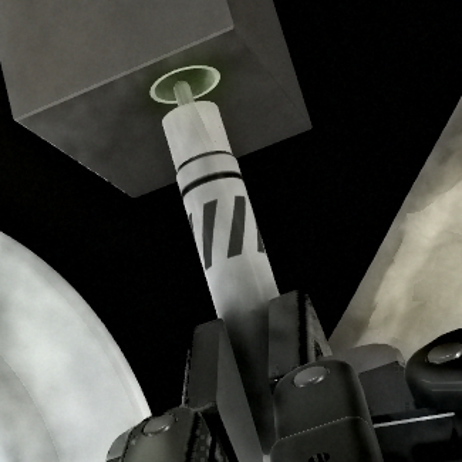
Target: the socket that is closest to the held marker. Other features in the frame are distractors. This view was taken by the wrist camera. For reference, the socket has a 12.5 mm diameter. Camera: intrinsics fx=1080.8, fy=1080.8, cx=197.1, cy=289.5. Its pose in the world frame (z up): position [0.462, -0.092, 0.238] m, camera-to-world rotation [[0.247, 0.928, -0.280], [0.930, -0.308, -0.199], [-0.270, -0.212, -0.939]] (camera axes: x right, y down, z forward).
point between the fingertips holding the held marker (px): (264, 359)
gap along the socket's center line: 2.1 mm
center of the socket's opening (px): (185, 85)
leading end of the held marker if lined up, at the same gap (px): (187, 94)
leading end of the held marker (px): (179, 81)
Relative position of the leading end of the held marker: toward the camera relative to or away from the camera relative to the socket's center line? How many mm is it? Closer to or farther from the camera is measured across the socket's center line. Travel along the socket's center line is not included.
toward, 6.1 mm
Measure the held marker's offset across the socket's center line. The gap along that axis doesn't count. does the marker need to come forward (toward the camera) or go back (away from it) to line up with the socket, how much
back, 6.1 mm
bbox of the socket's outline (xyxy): [154, 68, 215, 101]
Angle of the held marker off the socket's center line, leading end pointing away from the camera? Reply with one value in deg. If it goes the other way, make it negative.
-1
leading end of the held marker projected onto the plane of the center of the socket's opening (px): (177, 72)
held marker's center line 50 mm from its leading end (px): (254, 325)
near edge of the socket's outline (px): (181, 70)
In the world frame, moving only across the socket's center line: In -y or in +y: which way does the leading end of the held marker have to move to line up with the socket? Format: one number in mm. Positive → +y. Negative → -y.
-0.2
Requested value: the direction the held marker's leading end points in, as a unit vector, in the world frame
[-1.00, -0.02, 0.02]
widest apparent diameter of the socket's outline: 63 px
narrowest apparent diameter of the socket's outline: 29 px
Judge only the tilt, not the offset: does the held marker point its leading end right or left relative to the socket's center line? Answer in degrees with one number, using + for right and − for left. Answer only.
-1
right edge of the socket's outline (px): (215, 76)
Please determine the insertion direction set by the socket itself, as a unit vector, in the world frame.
[-1.00, 0.00, 0.00]
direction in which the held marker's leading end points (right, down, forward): [-0.27, -0.93, 0.26]
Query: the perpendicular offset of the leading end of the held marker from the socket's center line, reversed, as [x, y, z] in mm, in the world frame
[0.0, -0.2, -6.2]
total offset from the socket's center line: 6.2 mm
